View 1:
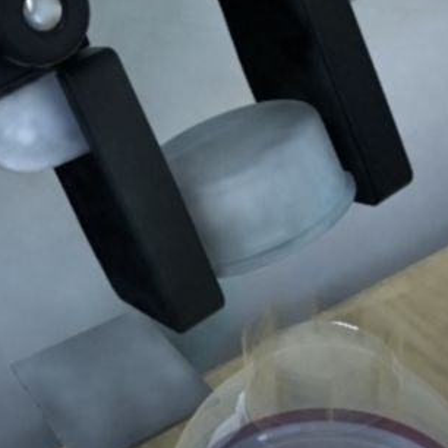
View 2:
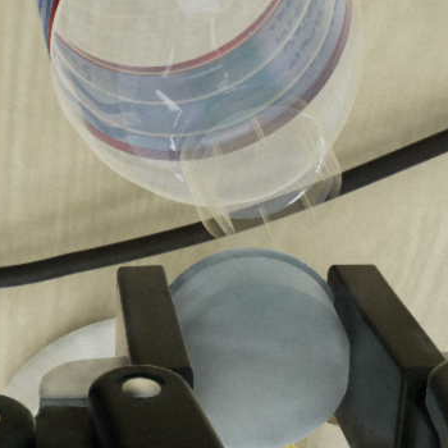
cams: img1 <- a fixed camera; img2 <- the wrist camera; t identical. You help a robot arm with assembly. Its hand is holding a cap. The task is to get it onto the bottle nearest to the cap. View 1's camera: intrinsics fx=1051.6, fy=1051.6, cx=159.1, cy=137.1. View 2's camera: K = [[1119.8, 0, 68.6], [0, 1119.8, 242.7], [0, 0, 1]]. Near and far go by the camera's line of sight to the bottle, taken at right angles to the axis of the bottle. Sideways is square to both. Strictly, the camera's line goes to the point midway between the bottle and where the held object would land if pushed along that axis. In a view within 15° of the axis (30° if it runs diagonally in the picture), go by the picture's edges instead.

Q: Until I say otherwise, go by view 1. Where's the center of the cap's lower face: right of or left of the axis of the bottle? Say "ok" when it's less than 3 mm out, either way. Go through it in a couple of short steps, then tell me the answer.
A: Leading end at (254, 221), bottle at (321, 335)
Gap along the axis ≈ 30.2 mm
Pushed straight on, it lands at (267, 377)
Its miss has a component of 56.7 px left
Scale that way ≈ 6.47 px/mm
Offset = 56.7 / 6.47 = 8.8 mm
Answer: Left
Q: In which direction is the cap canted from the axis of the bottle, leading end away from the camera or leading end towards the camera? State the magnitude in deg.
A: 13° towards
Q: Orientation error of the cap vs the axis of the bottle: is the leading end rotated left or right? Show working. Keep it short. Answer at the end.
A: Leading end at (254, 221)
10 mm back along its center line: (227, 157)
If it were straight, that would be at (250, 161)
The difference has a component of 22.6 px left
At about 7.52 px/mm, that's 22.6 / 7.52 = 3.0 mm
Its tail end leans asin(3.0 / 10) = 17° that way, so its leading end points right
Answer: Right
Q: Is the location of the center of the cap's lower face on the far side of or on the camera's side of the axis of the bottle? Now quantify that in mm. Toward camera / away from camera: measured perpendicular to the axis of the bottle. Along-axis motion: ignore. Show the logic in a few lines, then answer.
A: View 1: leading end at (254, 221), bottle at (321, 335)
View 2: leading end at (245, 335), bottle at (270, 195)
Let g be the gap along the axis, d the offset away from view 1's camera, and s the offset to the right in view 1
s ≈ -8.8 mm
In view 1 it looks 15.5 mm out along the axis: 0.72 g + 0.69 d + 0.02 s = 15.5
In view 2 it looks 18.1 mm out along the axis: 0.69 g - 0.34 d + 0.64 s = 18.1
Solving: g = 30.1 mm, d = -8.7 mm
Answer: 8.7 mm to the camera's side
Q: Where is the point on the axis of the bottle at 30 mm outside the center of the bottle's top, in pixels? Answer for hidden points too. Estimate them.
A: (315, 181)
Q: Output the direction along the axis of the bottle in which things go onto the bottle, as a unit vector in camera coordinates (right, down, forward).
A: [0.11, 0.84, 0.54]
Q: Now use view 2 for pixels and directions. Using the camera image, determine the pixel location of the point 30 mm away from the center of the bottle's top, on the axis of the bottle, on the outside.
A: (324, 319)
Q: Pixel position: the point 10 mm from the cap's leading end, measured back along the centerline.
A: (256, 366)
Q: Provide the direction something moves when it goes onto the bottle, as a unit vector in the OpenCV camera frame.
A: [-0.14, -0.66, 0.74]
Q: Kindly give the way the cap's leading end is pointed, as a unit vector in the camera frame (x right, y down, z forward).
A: [-0.02, -0.37, 0.93]
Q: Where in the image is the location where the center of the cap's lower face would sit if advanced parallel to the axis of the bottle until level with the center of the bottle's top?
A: (199, 208)
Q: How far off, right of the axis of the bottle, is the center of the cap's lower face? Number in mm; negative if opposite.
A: -12.0
